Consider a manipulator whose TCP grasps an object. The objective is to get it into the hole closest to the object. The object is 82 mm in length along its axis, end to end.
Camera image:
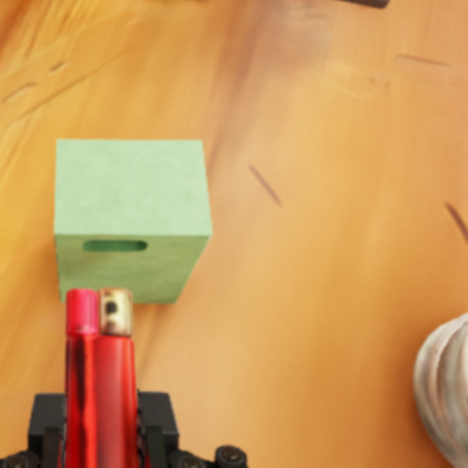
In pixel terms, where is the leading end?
(98, 290)
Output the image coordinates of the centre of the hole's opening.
(115, 246)
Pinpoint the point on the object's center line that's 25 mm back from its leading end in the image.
(99, 369)
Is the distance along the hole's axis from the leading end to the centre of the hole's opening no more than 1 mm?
no
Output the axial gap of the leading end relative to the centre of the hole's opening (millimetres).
16
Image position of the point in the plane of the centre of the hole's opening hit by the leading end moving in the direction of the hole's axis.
(98, 244)
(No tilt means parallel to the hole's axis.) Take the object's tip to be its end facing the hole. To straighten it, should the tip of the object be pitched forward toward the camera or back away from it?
The tip should be pitched forward toward the camera.
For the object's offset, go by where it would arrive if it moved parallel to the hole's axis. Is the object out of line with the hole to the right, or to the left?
left
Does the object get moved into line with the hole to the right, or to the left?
right
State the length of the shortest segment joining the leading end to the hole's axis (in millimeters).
6
